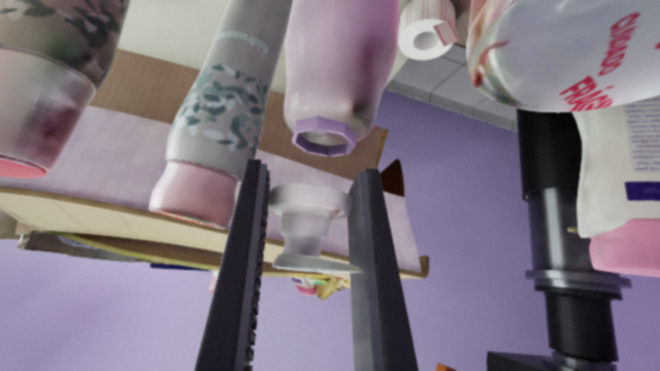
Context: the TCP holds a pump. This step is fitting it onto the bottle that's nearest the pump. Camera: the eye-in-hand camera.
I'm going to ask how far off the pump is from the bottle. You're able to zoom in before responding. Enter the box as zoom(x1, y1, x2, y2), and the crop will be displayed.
zoom(200, 100, 430, 330)
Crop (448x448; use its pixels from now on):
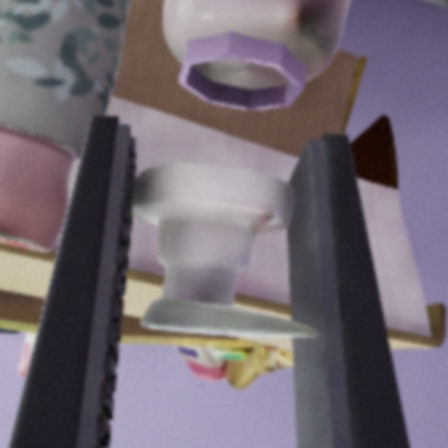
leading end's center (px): (217, 183)
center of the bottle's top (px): (240, 86)
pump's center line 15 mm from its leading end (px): (209, 260)
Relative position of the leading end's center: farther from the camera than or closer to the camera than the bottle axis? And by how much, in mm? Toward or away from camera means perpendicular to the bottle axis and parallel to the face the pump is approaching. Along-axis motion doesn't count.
1 mm farther
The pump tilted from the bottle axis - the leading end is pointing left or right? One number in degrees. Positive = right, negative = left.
-3
